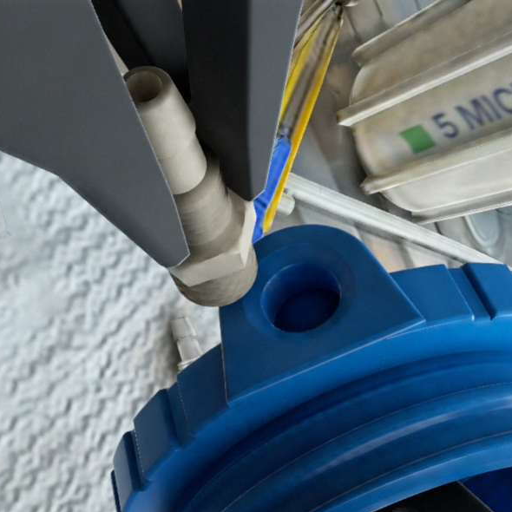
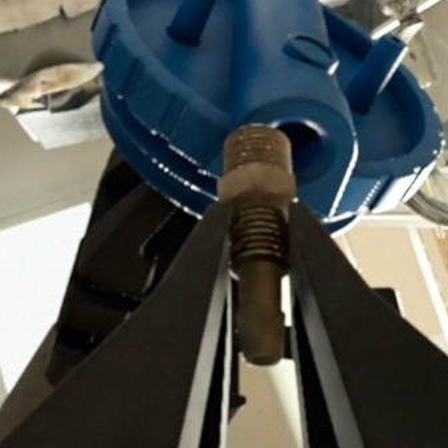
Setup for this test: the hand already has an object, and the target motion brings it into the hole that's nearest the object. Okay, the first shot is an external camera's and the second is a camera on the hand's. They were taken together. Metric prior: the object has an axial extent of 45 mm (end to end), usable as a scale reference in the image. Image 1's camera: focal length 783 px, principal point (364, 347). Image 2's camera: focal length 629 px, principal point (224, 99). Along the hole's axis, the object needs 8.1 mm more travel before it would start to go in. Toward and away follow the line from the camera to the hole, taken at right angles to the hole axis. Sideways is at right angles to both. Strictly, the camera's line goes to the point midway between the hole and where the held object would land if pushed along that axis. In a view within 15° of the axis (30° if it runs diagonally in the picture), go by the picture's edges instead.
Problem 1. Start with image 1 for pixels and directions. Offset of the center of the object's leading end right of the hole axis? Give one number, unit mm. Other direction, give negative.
-10.2

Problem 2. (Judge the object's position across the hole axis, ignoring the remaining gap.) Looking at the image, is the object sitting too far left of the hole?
Yes

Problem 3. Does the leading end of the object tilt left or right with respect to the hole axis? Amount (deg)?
left, 5.1°

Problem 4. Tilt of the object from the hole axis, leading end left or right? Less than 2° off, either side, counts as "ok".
left

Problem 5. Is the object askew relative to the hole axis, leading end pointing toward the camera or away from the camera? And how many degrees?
away, 11.7°

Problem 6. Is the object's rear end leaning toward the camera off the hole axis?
yes
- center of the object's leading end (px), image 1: (215, 270)
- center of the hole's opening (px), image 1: (297, 290)
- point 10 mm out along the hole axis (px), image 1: (282, 256)
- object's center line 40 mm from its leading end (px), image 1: (153, 113)
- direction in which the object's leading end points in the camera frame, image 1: [0.00, 0.34, 0.94]
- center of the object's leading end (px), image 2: (256, 144)
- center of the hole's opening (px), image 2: (293, 152)
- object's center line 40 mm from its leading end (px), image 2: (261, 333)
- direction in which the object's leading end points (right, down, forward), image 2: [0.02, -0.70, 0.71]
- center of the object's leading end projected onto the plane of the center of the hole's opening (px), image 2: (256, 122)
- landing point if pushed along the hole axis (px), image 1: (232, 296)

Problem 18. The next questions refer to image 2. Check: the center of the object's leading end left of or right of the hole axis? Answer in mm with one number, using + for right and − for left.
-7.6

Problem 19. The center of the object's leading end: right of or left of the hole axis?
left
